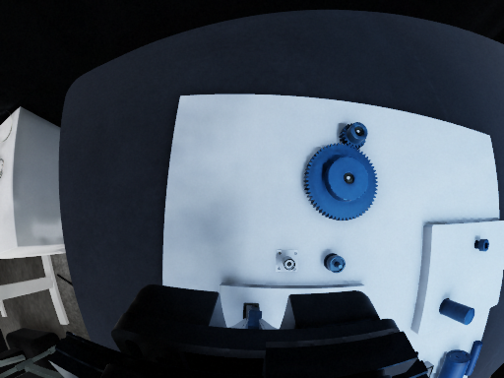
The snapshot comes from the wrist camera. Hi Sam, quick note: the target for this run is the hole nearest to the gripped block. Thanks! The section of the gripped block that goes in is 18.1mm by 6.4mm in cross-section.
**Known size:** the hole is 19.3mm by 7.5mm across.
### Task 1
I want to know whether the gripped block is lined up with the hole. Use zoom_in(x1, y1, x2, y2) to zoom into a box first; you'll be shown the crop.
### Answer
zoom_in(190, 270, 290, 370)
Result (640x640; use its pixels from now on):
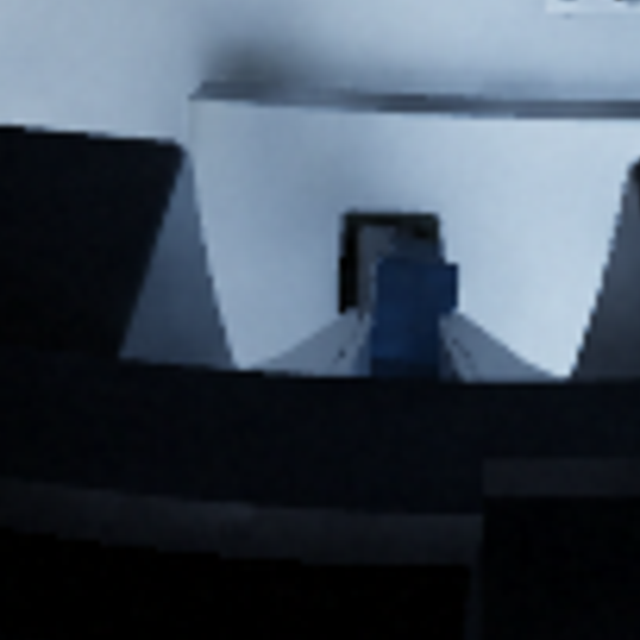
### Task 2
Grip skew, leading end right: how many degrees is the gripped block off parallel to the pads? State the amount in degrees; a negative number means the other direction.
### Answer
0
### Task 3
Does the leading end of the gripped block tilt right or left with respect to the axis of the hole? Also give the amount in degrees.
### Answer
Left, 1 degree
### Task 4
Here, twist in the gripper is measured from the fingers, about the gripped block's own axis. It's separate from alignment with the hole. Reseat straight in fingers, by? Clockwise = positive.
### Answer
-7°
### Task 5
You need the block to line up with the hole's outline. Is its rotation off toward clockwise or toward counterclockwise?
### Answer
It's off toward clockwise.
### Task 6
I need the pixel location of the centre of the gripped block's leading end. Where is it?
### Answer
(406, 303)
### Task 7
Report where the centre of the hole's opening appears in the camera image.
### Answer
(387, 298)
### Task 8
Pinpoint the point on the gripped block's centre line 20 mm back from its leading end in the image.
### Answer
(403, 376)
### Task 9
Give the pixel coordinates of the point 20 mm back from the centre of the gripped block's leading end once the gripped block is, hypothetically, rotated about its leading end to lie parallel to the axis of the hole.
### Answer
(400, 375)
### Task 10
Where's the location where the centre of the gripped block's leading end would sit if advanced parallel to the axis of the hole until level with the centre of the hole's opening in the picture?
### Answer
(406, 300)
